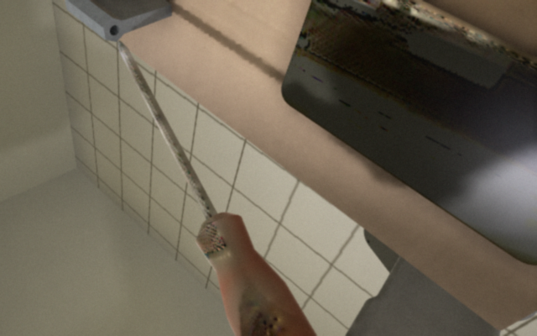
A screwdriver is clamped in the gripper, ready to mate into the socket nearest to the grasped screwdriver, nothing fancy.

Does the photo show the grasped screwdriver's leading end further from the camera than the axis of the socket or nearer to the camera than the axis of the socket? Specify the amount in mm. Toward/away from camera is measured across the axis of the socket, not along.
Further, 4.7 mm

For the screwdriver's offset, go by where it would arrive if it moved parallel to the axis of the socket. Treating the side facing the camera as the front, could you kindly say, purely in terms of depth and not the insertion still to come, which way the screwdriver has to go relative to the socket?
Toward the front

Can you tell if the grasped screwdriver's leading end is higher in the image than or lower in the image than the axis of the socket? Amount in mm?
Lower, 3.6 mm

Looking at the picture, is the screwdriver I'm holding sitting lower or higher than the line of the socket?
lower

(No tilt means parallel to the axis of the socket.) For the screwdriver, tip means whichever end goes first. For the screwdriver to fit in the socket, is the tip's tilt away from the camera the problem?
Yes

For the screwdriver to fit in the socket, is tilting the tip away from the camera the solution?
No

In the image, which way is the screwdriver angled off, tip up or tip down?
Tip up

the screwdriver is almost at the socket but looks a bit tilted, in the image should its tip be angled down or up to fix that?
its tip should be angled down.

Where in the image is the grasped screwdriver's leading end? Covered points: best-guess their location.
(119, 42)

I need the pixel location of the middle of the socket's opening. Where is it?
(114, 30)

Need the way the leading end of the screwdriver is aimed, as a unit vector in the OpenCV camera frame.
[-0.50, -0.76, 0.42]

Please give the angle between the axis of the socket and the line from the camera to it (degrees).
43.2°

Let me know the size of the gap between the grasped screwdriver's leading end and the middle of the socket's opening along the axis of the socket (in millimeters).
3.0 mm

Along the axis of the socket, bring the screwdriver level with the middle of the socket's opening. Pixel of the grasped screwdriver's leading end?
(116, 39)
